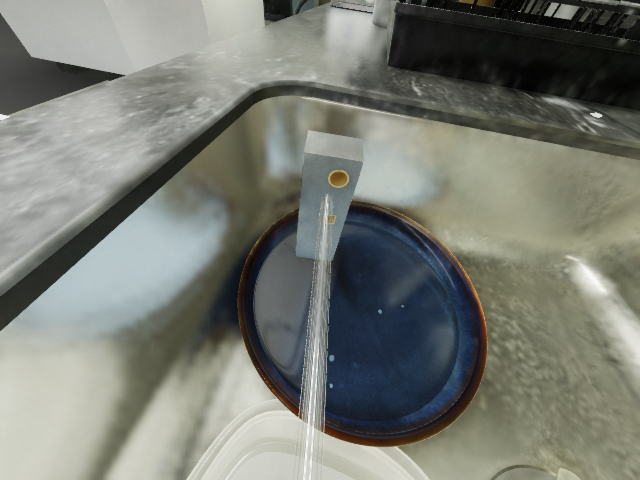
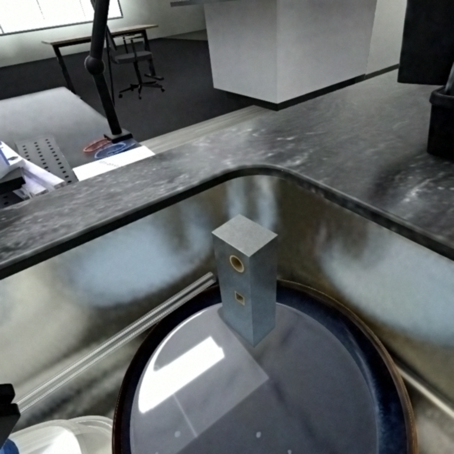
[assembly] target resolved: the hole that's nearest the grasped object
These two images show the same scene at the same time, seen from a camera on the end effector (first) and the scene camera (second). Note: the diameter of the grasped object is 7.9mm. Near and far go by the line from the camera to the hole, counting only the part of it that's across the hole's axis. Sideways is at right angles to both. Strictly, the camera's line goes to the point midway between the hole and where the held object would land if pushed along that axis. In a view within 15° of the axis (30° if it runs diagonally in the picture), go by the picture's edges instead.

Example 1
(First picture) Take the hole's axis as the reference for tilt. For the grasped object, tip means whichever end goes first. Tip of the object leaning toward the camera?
No
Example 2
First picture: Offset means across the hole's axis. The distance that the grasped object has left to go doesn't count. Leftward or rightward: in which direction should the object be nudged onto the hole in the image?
Rightward
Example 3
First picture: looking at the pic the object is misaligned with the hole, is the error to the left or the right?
to the left
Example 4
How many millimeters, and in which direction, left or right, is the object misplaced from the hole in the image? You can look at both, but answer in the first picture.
6.8 mm, left
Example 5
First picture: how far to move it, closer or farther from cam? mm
closer, 2.7 mm
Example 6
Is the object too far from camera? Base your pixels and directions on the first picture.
Yes
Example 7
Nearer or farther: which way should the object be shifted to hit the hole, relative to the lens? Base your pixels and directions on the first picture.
Nearer
